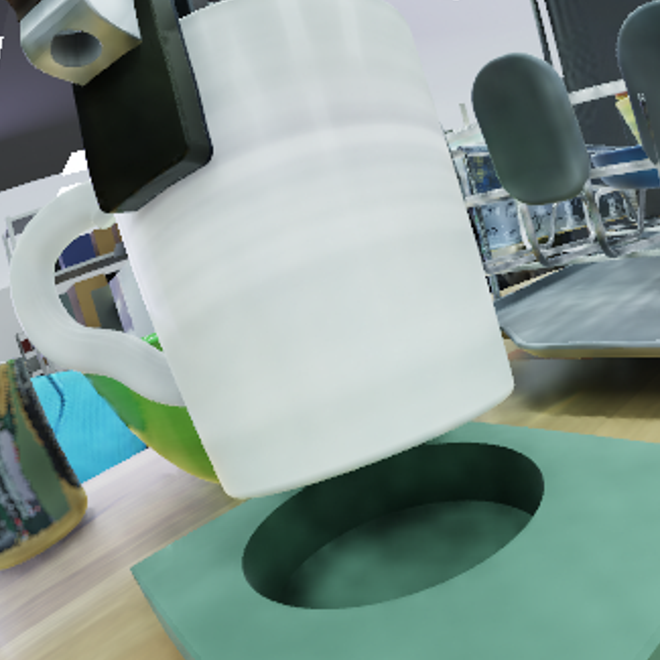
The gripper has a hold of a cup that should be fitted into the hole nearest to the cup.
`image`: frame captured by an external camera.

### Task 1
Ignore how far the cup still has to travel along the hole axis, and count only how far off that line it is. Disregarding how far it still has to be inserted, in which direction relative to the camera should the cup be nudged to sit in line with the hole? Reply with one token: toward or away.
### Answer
toward

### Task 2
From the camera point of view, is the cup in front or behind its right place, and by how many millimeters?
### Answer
Behind, 2.9 mm

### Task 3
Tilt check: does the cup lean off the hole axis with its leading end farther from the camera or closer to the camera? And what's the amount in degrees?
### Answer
11 degrees closer

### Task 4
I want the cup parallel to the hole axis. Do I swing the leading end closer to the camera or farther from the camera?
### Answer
Farther

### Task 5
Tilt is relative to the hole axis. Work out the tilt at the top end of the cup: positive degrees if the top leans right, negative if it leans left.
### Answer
-3°

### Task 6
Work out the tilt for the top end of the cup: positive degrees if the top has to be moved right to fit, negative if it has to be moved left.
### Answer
+3°
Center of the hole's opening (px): (388, 509)
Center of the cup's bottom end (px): (369, 437)
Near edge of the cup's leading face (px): (376, 463)
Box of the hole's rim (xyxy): [242, 442, 543, 609]
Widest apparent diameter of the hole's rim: 315 px
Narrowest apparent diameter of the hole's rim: 142 px
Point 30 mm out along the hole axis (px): (346, 377)
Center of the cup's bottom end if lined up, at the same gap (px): (367, 443)
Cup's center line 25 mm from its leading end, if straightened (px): (335, 323)
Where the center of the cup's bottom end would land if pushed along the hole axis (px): (390, 502)
